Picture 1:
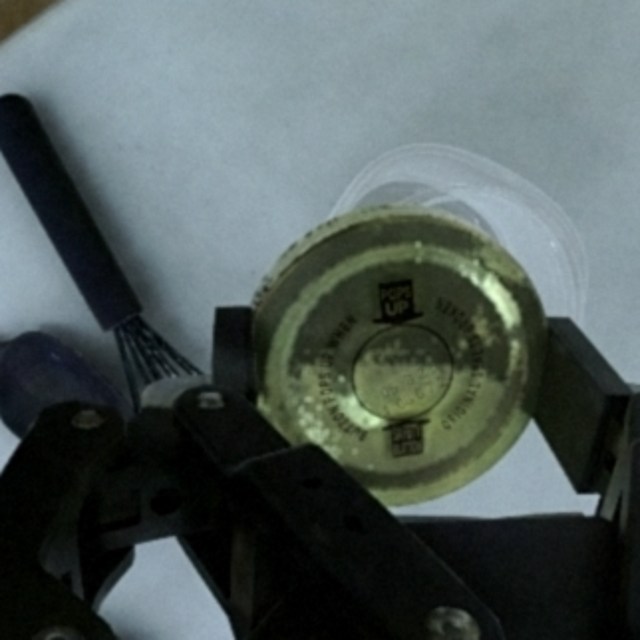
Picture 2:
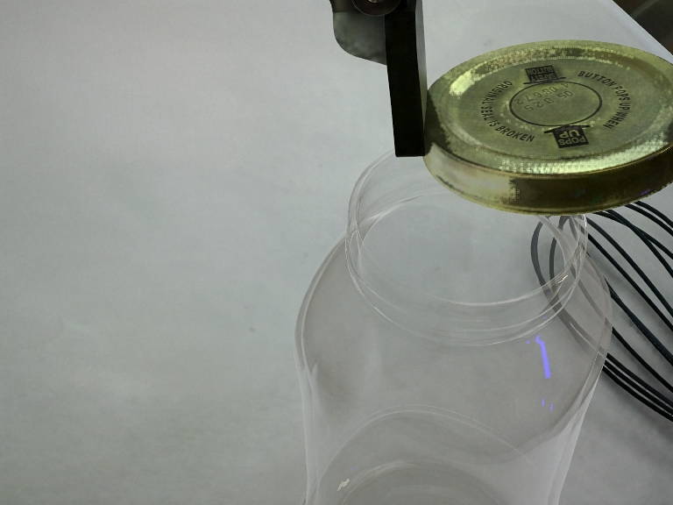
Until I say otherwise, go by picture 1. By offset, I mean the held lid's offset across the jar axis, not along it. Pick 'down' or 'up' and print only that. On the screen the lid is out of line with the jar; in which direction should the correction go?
up
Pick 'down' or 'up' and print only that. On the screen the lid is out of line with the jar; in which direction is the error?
down
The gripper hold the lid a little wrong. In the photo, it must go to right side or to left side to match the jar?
Right side
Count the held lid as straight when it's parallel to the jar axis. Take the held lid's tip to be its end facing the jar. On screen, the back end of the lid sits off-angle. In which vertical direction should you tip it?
Up
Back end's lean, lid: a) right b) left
a
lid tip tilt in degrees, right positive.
-8
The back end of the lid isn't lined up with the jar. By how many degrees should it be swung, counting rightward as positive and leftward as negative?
-8°
